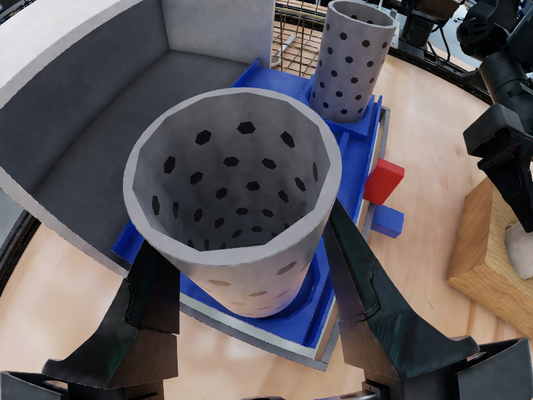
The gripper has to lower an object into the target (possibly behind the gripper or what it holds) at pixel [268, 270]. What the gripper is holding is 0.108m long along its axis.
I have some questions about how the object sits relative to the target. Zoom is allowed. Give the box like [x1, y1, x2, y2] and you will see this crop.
[110, 90, 370, 350]
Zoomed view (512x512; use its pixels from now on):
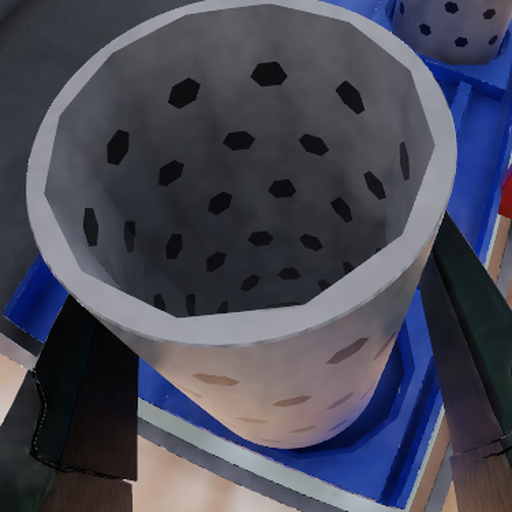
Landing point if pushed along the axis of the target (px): [287, 361]

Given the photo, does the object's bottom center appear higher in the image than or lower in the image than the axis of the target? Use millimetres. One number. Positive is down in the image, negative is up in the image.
2.0

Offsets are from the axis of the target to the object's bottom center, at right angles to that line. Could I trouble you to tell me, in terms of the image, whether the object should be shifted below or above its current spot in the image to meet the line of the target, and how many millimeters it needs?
Above, 2.0 mm
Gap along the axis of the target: 7.0 mm
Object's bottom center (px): [287, 355]
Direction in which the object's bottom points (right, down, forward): [0.03, 0.51, 0.86]

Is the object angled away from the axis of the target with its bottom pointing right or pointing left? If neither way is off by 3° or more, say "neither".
Right
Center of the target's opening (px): [312, 355]

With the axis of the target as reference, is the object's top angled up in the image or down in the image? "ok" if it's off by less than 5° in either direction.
ok
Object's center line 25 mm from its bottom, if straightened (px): [287, 331]
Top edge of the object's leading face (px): [288, 270]
